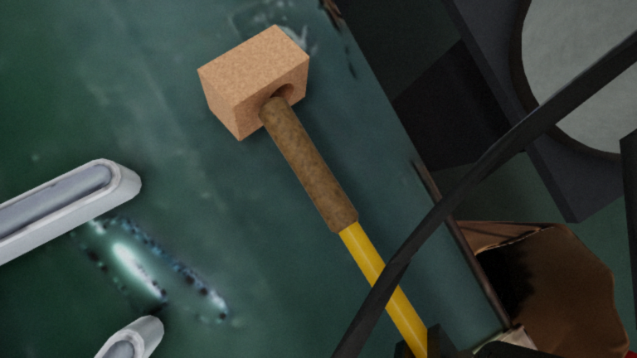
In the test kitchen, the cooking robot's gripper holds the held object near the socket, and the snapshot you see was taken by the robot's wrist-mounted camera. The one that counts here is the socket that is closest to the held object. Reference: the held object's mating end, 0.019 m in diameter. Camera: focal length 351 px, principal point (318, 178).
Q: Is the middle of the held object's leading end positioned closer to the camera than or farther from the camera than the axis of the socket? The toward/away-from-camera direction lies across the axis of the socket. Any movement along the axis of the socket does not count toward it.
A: closer
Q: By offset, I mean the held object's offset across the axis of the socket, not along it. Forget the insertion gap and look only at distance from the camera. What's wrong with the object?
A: Too close to the camera.
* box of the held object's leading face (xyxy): [257, 95, 282, 113]
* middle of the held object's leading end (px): (269, 104)
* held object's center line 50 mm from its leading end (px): (315, 175)
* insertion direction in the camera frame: [-0.67, -0.71, 0.22]
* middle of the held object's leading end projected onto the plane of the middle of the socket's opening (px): (266, 100)
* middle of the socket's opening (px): (280, 97)
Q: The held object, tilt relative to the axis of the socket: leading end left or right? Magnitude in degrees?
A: right, 10.5°
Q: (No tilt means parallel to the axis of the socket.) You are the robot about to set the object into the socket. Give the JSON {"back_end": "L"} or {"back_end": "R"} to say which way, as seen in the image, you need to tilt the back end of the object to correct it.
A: {"back_end": "R"}
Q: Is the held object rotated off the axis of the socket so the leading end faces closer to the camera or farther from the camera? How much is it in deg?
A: closer, 0.2°
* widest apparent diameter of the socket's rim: 36 px
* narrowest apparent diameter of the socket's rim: 16 px
